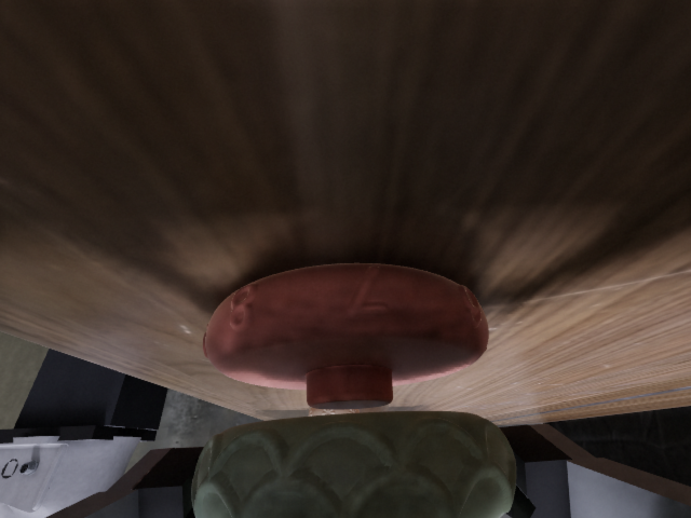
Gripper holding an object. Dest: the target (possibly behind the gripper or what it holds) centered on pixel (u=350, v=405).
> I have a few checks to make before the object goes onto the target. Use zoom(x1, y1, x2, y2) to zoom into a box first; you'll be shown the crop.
zoom(60, 88, 490, 518)
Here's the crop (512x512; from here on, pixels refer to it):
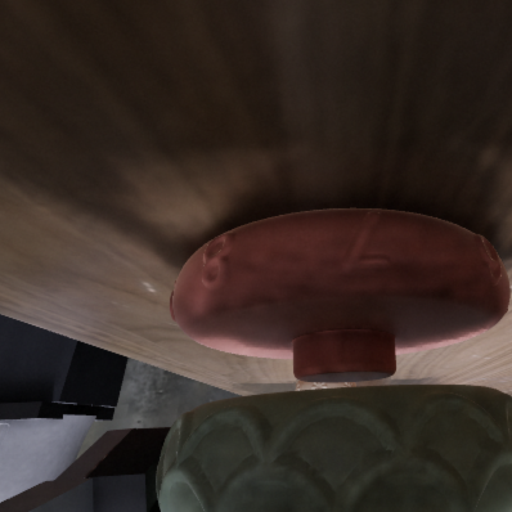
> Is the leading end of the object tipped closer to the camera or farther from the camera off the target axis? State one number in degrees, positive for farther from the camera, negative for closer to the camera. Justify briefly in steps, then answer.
If it were straight, the object would be seen about 87° from end-on
It's seen about 87° from end-on
Its tail end leans 87 - 87 = 0°
=> 0
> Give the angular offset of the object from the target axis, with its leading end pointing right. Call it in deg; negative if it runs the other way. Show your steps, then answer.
Leading end at (347, 399)
10 mm back along its center line: (350, 459)
If it were straight, that would be at (350, 459)
The difference has a component of 0.6 px right
At about 5.29 px/mm, that's 0.6 / 5.29 = 0.1 mm
Its tail end leans asin(0.1 / 10) = 1° that way, so its leading end points left
=> -1
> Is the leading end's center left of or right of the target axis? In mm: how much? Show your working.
Leading end at (347, 399), target at (345, 377)
Gap along the axis ≈ 5.7 mm
Pushed straight on, it lands at (346, 369)
Its miss has a component of 1.3 px right
Scale that way ≈ 4.35 px/mm
Offset = 1.3 / 4.35 = 0.3 mm
=> Right, 0.3 mm
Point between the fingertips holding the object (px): (349, 445)
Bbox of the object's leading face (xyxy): [186, 380, 508, 410]
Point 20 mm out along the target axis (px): (349, 476)
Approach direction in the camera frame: [-0.04, -0.86, 0.51]
